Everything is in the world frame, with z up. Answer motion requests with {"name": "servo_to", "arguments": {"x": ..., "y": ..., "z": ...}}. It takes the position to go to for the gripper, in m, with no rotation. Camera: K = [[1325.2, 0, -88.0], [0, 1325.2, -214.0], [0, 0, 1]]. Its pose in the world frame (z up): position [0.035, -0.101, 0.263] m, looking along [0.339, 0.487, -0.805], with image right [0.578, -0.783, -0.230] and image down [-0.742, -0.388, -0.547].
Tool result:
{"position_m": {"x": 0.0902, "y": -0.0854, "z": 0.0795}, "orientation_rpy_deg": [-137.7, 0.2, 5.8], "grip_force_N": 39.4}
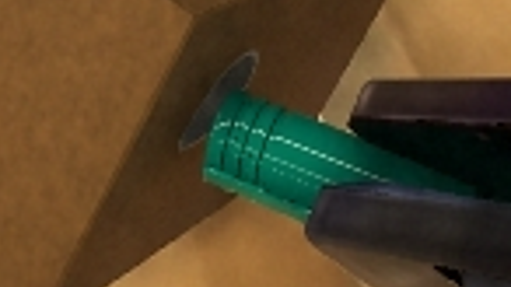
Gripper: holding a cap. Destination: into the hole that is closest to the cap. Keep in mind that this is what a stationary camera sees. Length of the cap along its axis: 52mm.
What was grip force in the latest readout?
39.4 N
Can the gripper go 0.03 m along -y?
{"name": "servo_to", "arguments": {"x": 0.0902, "y": -0.1154, "z": 0.0795}}
